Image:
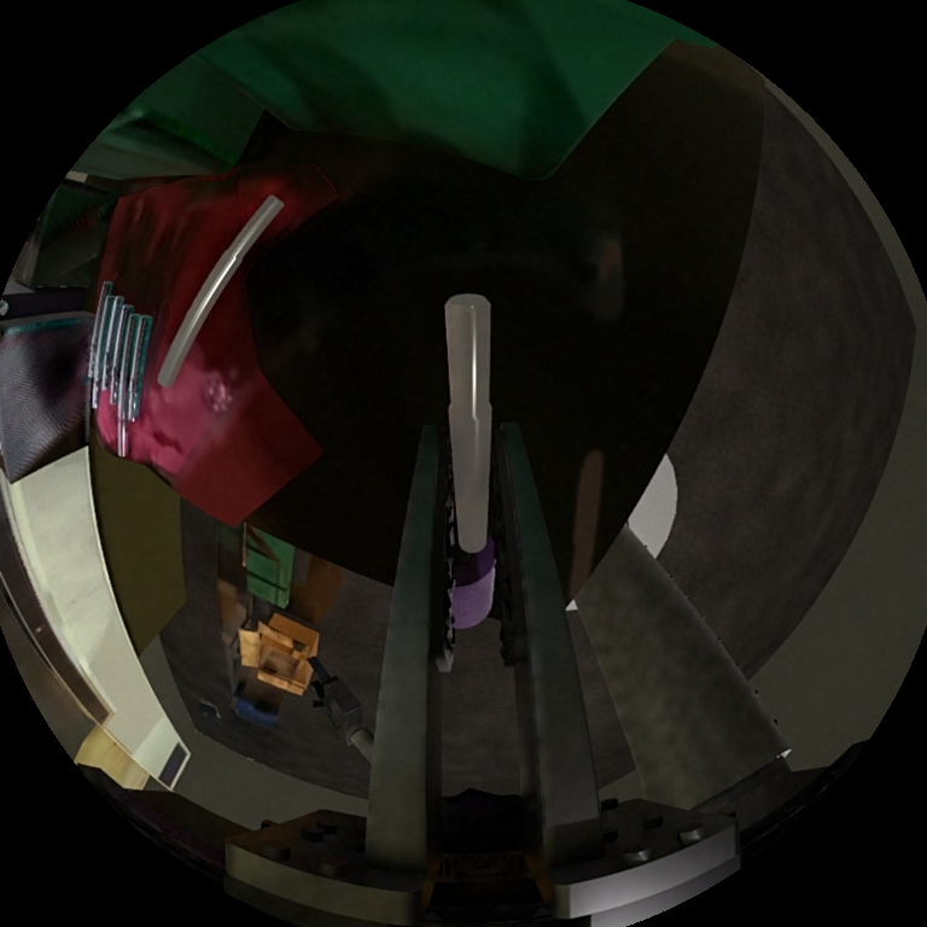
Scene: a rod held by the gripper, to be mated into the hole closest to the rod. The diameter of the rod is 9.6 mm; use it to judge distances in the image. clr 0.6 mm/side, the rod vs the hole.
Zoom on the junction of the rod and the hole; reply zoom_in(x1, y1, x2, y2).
zoom_in(380, 480, 510, 610)
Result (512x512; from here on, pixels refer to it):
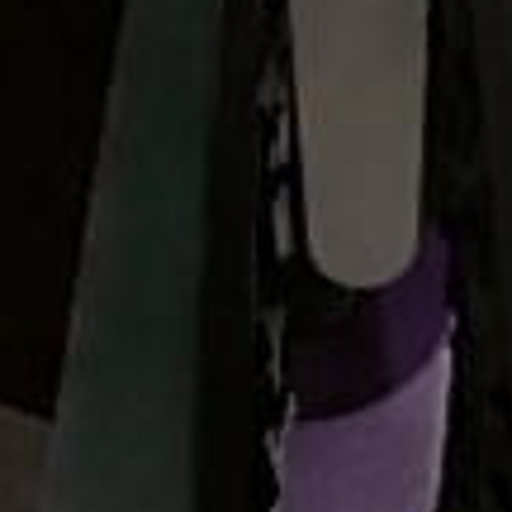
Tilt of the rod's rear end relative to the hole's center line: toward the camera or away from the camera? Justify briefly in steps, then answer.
If it were straight, the rod would be seen about 35° from end-on
It's seen about 30° from end-on
Its rear end leans 35 - 30 = 5° toward the camera, so its leading end points away from the camera
=> Toward
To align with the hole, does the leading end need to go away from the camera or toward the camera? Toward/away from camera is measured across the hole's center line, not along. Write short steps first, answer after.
Leading end at (362, 246), hole at (298, 286)
Gap along the axis ≈ 2.1 mm
Pushed straight in, it lands at (363, 259)
Its miss has a component of 23.2 px away from the camera
Scale that way ≈ 9.13 px/mm
Offset = 23.2 / 9.13 = 2.5 mm
=> Toward
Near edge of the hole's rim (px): (299, 336)
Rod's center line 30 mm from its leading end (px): (359, 37)
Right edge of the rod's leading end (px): (416, 243)
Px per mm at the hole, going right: 11.1
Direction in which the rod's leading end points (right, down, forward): [0.03, 0.68, 0.73]
